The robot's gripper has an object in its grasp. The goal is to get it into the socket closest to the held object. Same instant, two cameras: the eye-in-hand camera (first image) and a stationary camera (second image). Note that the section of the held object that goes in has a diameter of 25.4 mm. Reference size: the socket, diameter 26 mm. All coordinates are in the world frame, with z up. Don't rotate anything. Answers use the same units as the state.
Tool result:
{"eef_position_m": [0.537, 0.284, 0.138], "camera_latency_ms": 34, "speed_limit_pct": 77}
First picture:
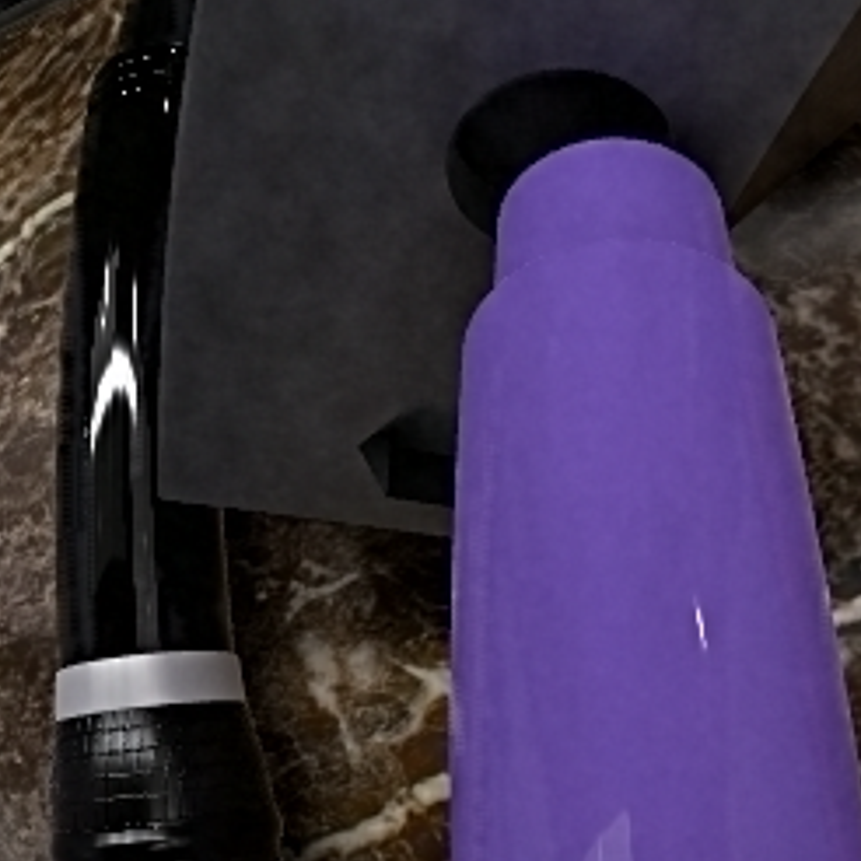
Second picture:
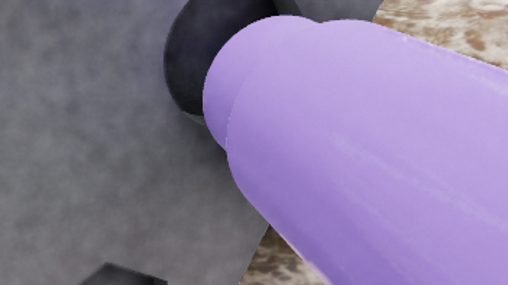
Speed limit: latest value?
77%

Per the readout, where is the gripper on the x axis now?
0.537
